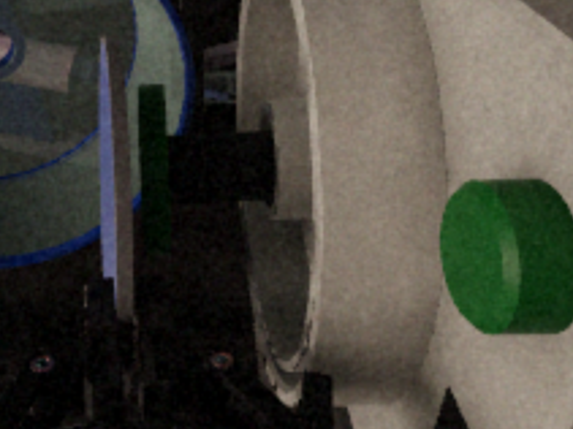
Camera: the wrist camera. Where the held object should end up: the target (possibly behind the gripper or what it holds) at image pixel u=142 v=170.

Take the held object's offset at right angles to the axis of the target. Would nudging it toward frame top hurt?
No
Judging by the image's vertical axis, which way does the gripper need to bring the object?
Up
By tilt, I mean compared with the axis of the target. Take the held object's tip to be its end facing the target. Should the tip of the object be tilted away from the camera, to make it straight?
No
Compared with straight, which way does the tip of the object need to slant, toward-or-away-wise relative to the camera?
Toward the camera
